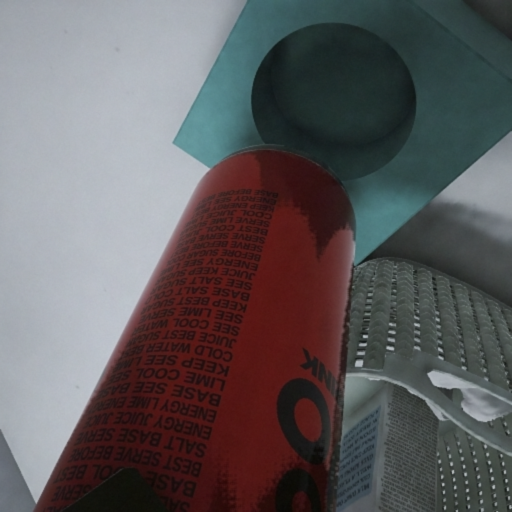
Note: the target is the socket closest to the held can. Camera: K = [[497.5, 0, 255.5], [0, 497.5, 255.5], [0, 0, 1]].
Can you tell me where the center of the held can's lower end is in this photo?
(275, 209)
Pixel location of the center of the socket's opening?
(330, 110)
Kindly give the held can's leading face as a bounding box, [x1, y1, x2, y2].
[204, 142, 351, 264]
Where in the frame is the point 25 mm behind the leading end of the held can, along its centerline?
(262, 255)
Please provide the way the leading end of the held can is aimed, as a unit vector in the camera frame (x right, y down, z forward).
[0.19, -0.66, 0.73]
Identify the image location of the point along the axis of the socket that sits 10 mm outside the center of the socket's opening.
(325, 122)
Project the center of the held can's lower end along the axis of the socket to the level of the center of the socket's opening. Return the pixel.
(292, 171)
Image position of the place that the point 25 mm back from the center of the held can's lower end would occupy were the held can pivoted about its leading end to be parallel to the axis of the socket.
(256, 253)
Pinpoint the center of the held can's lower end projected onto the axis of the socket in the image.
(315, 145)
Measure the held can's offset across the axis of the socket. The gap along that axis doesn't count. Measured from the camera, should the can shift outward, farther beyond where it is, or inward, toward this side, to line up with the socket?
Inward
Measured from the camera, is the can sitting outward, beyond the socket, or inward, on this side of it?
Outward
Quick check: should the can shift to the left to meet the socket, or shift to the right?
It should shift to the right.
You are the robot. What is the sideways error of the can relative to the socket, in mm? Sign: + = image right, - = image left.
-3.9 mm
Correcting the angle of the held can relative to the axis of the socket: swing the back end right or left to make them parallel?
Left
